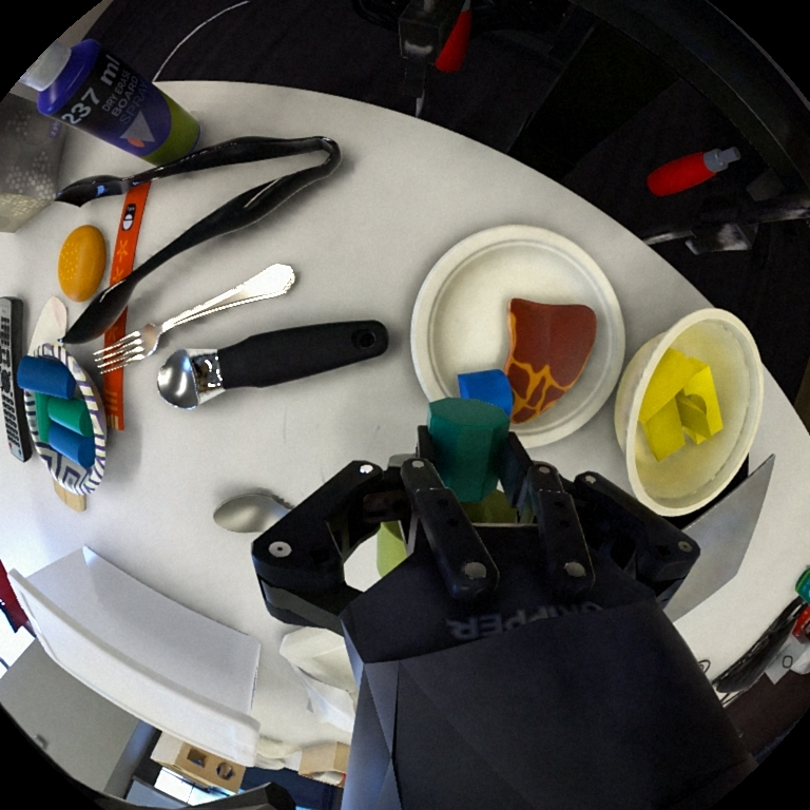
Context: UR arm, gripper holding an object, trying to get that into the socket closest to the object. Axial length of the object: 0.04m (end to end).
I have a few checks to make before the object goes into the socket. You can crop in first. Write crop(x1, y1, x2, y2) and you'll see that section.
crop(320, 340, 540, 560)
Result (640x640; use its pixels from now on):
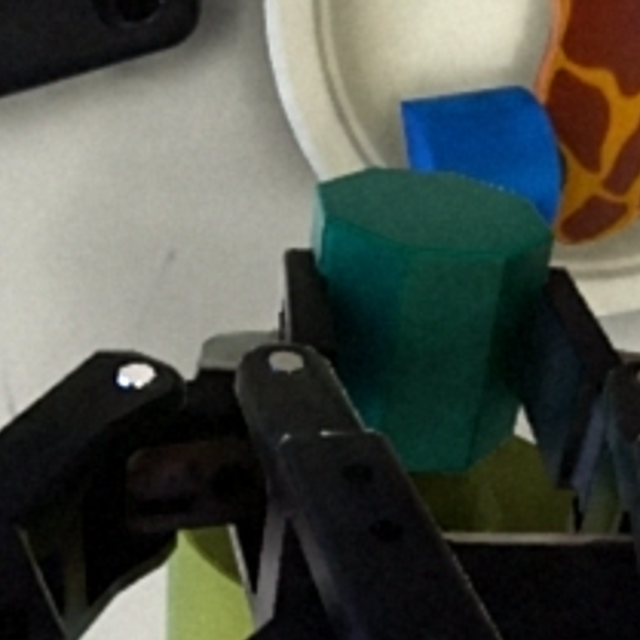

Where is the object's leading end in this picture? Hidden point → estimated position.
(402, 412)

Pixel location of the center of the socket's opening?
(388, 492)

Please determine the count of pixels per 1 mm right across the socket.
5.3

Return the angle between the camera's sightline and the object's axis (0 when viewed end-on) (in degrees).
58.1

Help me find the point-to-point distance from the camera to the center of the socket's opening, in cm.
19.4 cm

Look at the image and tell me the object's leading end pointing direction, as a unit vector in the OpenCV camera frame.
[-0.07, 0.93, 0.35]

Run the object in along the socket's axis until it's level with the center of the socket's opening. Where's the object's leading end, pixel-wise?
(389, 498)

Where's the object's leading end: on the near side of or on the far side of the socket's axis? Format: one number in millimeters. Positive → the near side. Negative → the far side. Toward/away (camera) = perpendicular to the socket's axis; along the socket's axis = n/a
2.2

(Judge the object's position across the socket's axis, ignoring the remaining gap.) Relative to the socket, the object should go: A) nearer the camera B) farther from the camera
B

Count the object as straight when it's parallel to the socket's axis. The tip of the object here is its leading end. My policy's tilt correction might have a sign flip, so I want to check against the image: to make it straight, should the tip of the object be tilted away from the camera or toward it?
The tip should be tilted toward the camera.
